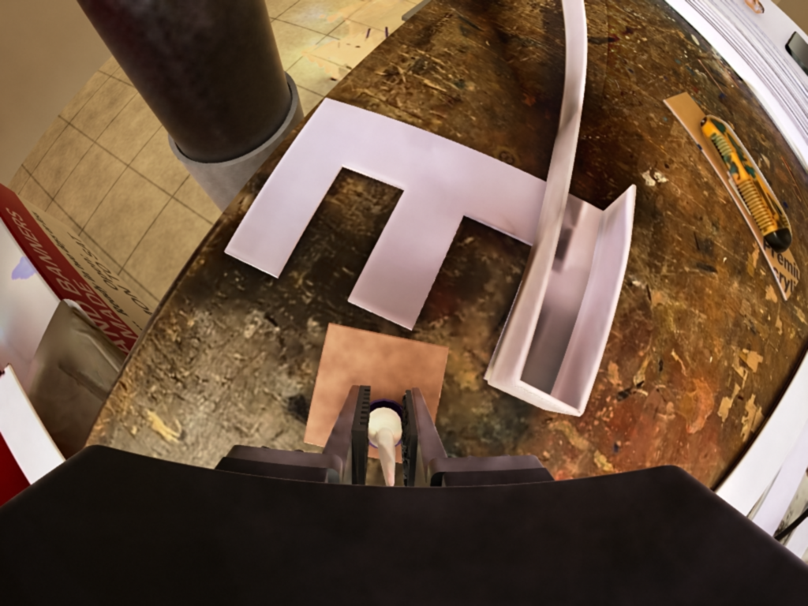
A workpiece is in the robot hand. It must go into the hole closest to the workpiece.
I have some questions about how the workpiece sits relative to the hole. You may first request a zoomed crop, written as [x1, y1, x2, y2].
[330, 380, 430, 480]
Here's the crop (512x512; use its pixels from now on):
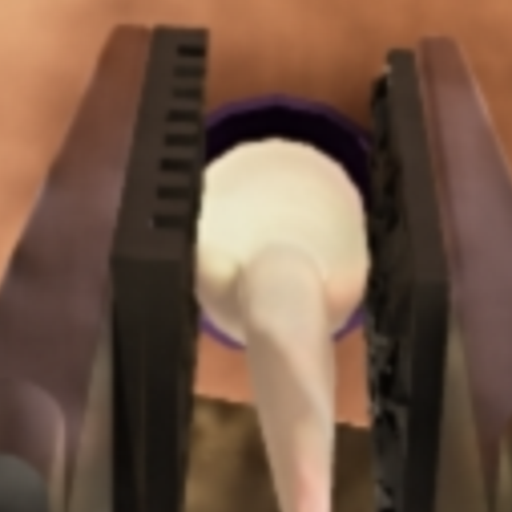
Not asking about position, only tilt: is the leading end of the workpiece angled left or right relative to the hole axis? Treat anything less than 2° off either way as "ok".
ok
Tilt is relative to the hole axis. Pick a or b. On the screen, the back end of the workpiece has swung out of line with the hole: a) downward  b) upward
a
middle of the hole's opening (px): (276, 226)
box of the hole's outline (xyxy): [157, 107, 395, 343]
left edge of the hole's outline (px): (154, 224)
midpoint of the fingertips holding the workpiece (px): (279, 179)
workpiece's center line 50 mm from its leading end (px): (290, 381)
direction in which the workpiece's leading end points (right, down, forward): [-0.07, 0.14, 0.99]
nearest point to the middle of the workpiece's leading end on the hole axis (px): (276, 229)
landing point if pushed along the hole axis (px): (274, 226)
